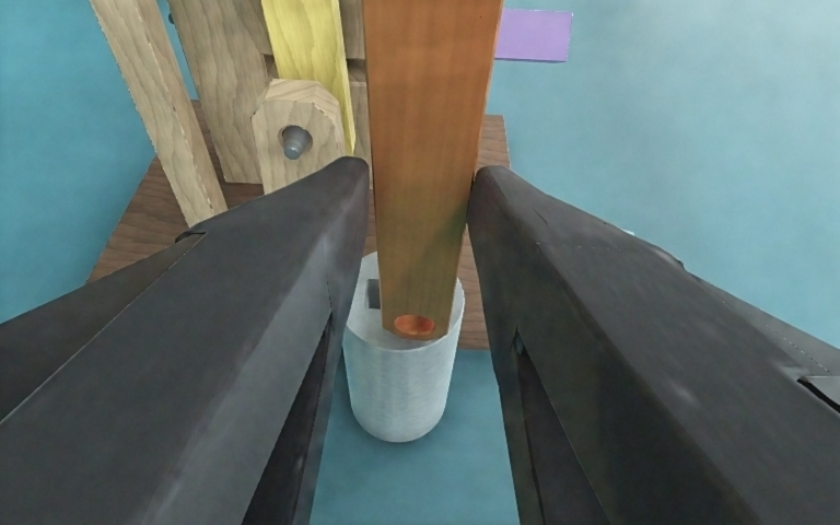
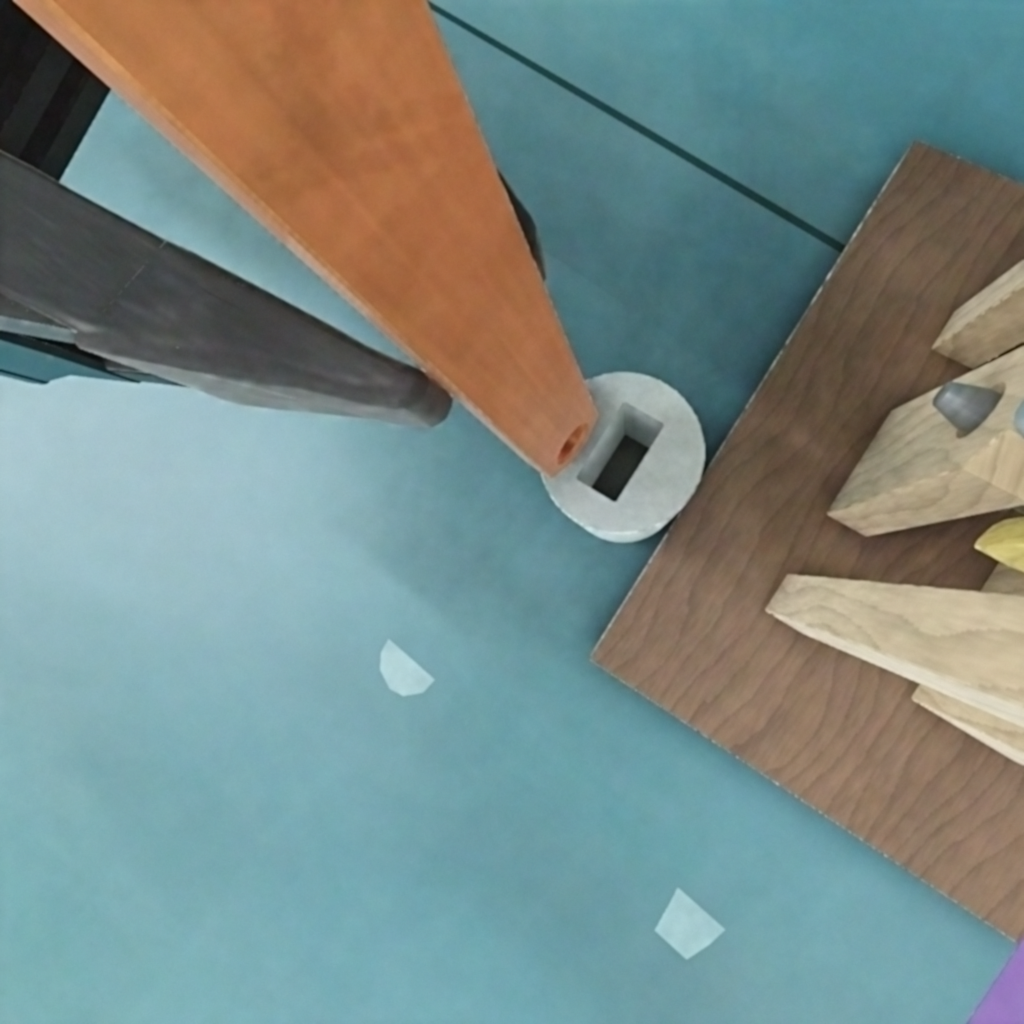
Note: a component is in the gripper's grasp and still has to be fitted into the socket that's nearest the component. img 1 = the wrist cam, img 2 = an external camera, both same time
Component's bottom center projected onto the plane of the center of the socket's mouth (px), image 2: (565,444)
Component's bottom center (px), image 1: (415,328)
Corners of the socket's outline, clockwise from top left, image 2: (624,400), (665,424), (615,503), (575,478)
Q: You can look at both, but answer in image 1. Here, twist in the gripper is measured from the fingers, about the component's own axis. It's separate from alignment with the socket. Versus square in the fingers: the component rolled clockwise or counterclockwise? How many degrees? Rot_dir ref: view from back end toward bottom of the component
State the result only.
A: 4 degrees clockwise
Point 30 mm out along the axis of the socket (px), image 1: (403,201)
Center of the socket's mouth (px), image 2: (619,451)
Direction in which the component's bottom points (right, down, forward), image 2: [0.25, 0.13, 0.96]
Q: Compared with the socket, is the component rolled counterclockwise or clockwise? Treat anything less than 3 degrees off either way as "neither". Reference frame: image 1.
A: Clockwise
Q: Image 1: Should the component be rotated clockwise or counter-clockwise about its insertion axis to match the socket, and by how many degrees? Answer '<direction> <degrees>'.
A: counter-clockwise 4
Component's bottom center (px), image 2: (565,443)
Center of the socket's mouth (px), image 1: (400,294)
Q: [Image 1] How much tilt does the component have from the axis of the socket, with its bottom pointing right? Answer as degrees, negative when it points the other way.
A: 1
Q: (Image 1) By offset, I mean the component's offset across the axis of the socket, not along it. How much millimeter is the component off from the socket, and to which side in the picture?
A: 4 mm to the right
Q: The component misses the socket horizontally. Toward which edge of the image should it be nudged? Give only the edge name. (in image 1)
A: left
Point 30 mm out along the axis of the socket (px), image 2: (616,412)
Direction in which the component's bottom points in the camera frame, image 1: [-0.03, 0.57, 0.82]
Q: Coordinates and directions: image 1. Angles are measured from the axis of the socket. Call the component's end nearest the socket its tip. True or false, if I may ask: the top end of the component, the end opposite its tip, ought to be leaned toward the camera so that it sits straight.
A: False
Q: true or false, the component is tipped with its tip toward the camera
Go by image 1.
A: false
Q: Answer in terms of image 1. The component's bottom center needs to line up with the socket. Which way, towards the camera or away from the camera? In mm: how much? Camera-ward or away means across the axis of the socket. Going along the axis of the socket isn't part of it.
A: 9 mm away
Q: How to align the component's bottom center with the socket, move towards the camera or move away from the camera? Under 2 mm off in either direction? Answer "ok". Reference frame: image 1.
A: Away
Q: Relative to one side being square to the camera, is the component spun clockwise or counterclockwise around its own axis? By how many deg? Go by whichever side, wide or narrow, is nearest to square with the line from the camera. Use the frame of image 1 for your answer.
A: 4 degrees clockwise
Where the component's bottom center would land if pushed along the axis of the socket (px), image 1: (415,329)
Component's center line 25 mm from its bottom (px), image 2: (536,402)
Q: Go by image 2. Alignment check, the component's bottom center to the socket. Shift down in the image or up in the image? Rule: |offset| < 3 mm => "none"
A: none
